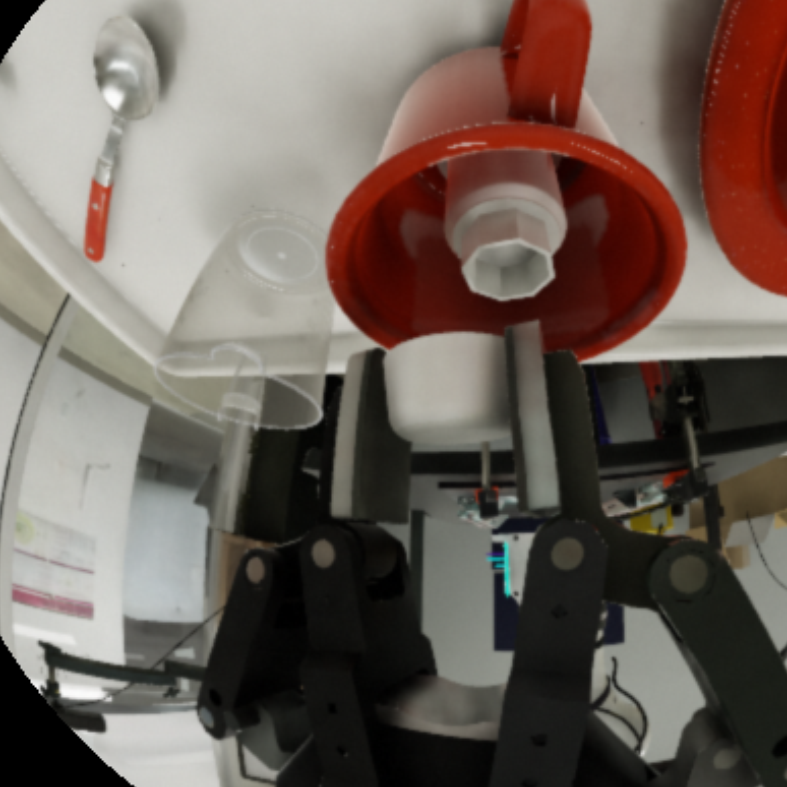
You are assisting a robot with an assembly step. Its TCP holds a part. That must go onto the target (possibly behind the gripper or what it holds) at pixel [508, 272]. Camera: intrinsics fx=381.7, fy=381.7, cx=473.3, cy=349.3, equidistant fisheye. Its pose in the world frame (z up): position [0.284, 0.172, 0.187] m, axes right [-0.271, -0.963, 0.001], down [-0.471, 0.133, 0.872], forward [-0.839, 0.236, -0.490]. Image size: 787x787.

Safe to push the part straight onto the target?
No. Tilt the part's back end 4 deg left and 8 deg towards the camera, pivoting on its leading end. Shift the part 13.7 mm right and 3.5 mm away from the camera. Then push it straight on.

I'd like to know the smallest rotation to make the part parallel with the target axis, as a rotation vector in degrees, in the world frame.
[-2, 8, 0]

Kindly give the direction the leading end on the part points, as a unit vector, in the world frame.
[0.14, 0.03, -0.99]

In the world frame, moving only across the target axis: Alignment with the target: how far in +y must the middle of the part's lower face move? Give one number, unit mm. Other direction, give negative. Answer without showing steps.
-12.5

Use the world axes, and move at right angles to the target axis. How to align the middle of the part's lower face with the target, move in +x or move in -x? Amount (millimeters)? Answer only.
-x, 6.7 mm
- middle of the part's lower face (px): [454, 361]
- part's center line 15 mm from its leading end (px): [458, 427]
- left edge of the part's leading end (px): [385, 367]
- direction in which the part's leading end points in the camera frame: [-0.07, -0.93, 0.37]
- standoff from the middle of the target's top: 29.3 mm
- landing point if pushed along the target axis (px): [457, 264]
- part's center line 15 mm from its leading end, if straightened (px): [453, 425]
